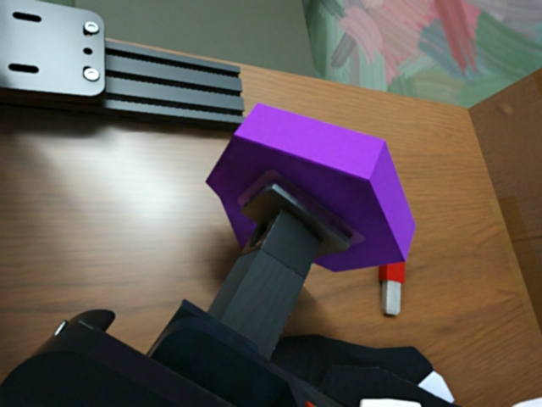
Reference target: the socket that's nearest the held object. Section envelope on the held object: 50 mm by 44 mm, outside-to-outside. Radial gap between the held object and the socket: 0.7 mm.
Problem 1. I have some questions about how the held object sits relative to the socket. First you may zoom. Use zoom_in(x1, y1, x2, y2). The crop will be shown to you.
zoom_in(190, 137, 460, 407)
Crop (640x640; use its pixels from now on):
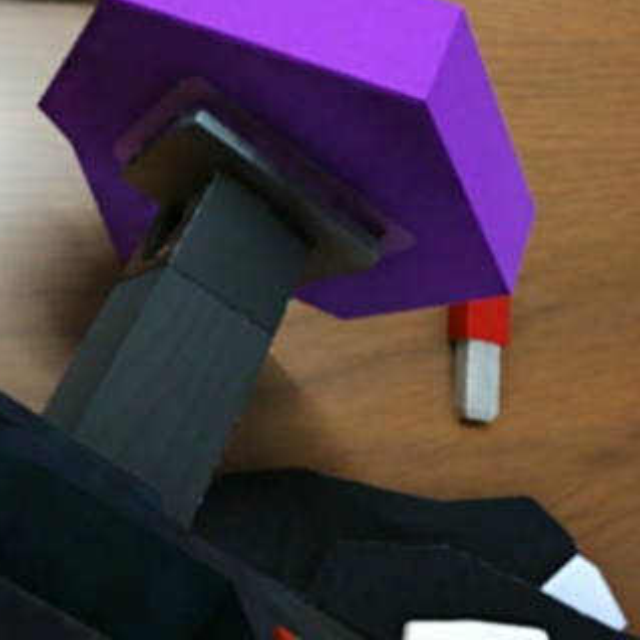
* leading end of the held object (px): (247, 198)
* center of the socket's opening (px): (249, 193)
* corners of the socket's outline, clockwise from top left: (128, 157), (201, 93), (394, 235), (285, 267)
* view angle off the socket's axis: 63°
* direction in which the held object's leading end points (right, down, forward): [0.45, -0.77, 0.46]
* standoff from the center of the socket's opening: 3.9 mm
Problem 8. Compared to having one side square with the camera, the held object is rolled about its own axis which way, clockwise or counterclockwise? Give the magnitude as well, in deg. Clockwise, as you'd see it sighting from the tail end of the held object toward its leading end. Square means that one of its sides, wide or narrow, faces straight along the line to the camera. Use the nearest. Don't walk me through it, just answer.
18° clockwise
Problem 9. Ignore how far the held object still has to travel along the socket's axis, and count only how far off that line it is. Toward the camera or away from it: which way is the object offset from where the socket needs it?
Toward
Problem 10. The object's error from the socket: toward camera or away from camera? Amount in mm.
Toward camera, 5.0 mm.
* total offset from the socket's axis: 5.0 mm
